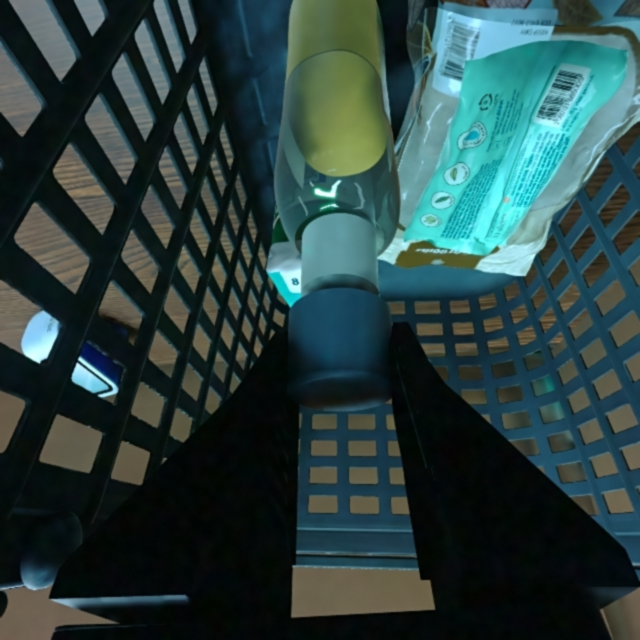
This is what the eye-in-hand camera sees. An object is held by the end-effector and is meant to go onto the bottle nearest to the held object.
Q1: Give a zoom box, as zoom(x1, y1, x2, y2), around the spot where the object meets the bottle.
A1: zoom(210, 180, 460, 430)
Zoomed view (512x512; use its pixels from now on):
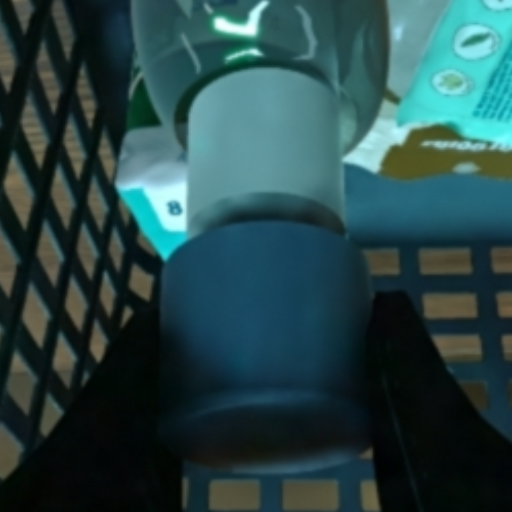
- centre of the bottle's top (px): [265, 243]
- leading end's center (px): [265, 279]
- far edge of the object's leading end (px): [265, 327]
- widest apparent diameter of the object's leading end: 208 px
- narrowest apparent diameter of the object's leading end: 106 px
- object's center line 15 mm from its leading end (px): [267, 368]
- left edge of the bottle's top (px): [185, 244]
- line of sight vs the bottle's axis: 58°
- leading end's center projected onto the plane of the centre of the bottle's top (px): [265, 232]
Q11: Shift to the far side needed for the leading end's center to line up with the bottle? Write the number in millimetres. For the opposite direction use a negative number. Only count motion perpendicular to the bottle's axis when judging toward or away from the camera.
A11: 3.2
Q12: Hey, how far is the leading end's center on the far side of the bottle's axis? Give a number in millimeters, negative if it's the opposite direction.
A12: -3.2
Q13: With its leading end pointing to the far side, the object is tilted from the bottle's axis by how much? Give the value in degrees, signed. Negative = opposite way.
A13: 1
